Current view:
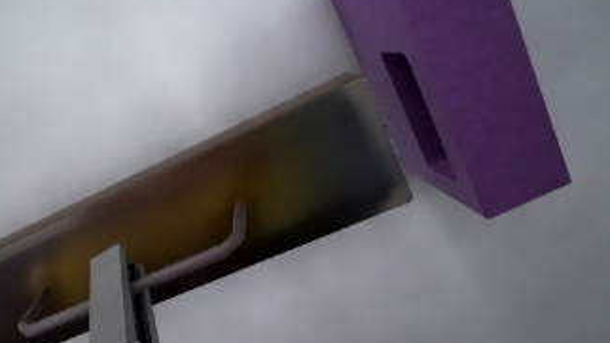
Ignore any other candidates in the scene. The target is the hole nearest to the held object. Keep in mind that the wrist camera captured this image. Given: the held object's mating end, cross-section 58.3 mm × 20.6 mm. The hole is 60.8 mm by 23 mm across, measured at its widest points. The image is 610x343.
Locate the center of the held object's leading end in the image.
(382, 133)
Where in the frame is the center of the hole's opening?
(417, 116)
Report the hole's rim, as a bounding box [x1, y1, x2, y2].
[379, 51, 458, 183]
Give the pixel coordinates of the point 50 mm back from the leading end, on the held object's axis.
(272, 182)
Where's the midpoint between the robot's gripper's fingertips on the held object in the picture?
(118, 265)
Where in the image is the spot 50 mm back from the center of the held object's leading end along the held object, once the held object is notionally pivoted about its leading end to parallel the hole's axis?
(274, 187)
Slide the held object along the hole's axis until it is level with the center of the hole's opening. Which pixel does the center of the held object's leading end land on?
(424, 113)
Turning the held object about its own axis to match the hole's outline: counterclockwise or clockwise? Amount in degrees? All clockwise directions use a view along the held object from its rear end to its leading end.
0 degrees
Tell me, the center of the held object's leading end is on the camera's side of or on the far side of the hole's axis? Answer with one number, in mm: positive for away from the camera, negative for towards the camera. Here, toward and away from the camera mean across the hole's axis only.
-7.1
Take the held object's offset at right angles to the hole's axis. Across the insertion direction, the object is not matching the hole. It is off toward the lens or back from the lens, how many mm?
Toward the lens, 7.1 mm.
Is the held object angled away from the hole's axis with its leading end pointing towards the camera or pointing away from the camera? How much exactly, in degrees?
towards, 3 degrees
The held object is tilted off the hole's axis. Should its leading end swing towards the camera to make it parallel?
no
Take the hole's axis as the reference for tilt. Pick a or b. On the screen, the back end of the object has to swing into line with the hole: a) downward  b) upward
a
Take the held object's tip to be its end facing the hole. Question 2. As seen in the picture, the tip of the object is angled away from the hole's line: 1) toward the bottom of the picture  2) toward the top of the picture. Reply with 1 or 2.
1
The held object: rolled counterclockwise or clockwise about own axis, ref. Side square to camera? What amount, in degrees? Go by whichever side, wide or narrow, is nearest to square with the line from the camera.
clockwise, 21 degrees
